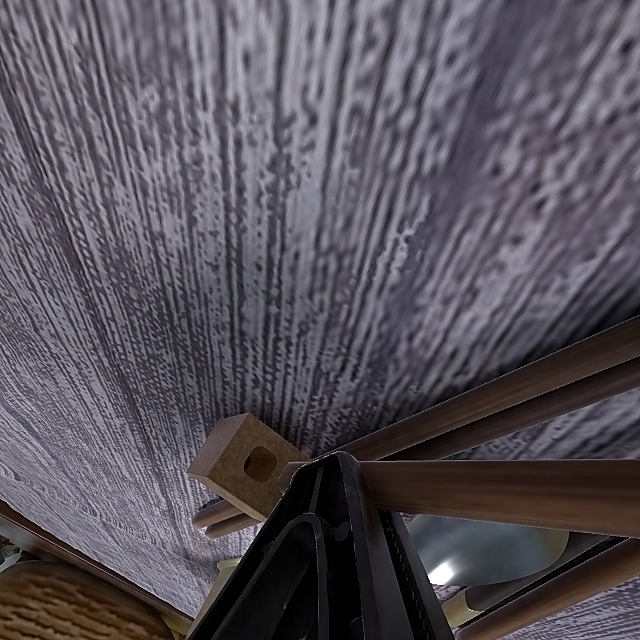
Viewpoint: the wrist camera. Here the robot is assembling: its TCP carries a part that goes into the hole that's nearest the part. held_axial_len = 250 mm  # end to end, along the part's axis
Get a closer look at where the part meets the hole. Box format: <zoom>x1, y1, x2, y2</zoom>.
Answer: <zoom>200, 430, 320, 550</zoom>
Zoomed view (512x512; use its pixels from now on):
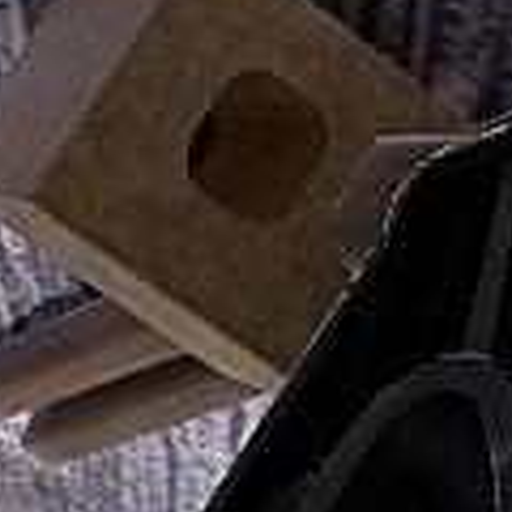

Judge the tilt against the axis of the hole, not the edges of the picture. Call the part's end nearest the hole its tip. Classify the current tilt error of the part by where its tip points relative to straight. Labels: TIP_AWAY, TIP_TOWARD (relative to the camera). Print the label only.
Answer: TIP_TOWARD
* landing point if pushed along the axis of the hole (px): [247, 196]
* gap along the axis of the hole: 21 mm

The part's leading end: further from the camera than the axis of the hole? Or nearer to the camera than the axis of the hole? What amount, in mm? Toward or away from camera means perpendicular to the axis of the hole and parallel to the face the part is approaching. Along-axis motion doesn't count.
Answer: 0 mm
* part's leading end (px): [386, 217]
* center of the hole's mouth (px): [259, 146]
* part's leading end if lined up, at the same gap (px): [398, 157]
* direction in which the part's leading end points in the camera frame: [-0.66, 0.27, 0.71]
